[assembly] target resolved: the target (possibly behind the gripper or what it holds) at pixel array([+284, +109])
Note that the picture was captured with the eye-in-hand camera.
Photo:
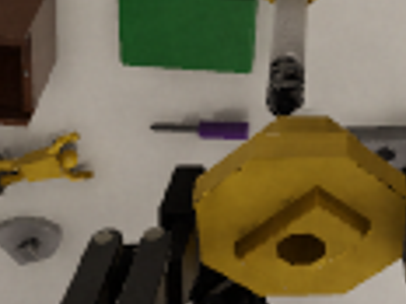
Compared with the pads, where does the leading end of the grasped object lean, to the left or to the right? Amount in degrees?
1° left
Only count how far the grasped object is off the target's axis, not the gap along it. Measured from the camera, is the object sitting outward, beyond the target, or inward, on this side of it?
Outward
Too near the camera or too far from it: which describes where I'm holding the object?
Too far from it.
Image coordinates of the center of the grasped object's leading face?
(303, 155)
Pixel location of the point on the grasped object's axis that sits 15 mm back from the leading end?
(302, 205)
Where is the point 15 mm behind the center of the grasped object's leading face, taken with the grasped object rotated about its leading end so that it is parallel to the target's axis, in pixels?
(302, 206)
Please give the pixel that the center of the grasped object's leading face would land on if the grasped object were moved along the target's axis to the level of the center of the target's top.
(304, 118)
